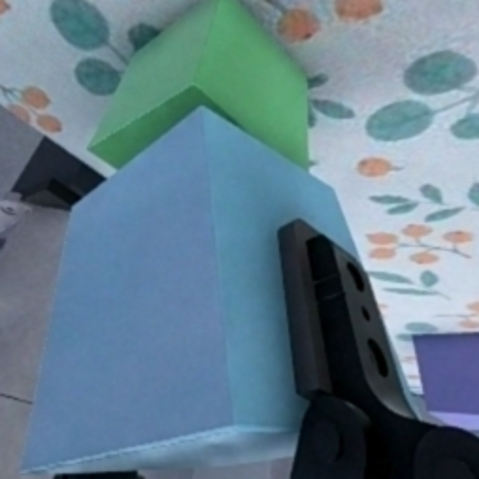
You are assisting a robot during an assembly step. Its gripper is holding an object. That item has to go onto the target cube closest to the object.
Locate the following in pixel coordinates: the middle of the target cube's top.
[193, 167]
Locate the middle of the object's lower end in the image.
[204, 197]
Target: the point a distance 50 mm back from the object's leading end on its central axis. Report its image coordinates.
[218, 356]
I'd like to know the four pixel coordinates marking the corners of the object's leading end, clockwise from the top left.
[71, 206], [201, 103], [334, 187], [206, 254]
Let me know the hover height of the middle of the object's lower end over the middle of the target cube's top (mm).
19.1 mm
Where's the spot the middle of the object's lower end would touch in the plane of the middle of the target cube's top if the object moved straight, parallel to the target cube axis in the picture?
[212, 156]
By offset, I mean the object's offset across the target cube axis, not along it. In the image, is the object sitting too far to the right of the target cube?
Yes
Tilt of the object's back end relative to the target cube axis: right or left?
right
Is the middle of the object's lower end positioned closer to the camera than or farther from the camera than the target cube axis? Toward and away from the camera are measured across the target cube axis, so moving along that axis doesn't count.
closer
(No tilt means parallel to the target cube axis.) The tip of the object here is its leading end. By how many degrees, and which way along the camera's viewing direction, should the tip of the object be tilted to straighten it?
2.8° toward the camera
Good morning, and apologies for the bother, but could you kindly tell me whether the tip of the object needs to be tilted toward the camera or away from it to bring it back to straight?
Toward
